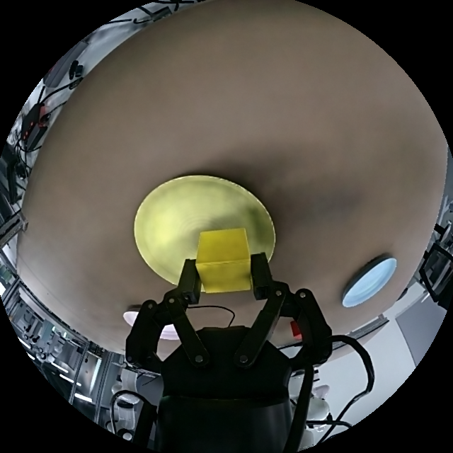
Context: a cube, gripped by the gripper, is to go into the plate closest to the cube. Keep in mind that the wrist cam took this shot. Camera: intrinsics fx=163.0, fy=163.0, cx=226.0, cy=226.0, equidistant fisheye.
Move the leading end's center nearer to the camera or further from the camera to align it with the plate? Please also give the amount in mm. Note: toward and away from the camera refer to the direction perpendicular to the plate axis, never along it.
Further, 14.2 mm

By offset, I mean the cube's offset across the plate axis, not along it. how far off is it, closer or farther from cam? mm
closer, 14.2 mm

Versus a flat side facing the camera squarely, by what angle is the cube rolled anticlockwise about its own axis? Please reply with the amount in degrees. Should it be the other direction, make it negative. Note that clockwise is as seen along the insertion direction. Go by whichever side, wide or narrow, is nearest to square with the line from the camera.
6

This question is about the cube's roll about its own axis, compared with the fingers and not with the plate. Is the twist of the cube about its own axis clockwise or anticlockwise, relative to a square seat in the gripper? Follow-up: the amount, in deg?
Clockwise, 1°

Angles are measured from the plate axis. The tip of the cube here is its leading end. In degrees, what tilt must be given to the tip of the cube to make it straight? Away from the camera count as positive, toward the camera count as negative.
+3°

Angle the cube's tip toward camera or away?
away
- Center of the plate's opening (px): [201, 248]
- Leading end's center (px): [224, 245]
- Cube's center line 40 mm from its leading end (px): [225, 272]
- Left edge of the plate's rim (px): [136, 240]
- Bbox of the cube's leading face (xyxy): [200, 227, 246, 261]
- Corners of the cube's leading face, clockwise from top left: [200, 231], [244, 227], [246, 258], [208, 261]
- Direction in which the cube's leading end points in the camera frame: [-0.02, -0.58, 0.82]
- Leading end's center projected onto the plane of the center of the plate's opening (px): [224, 242]
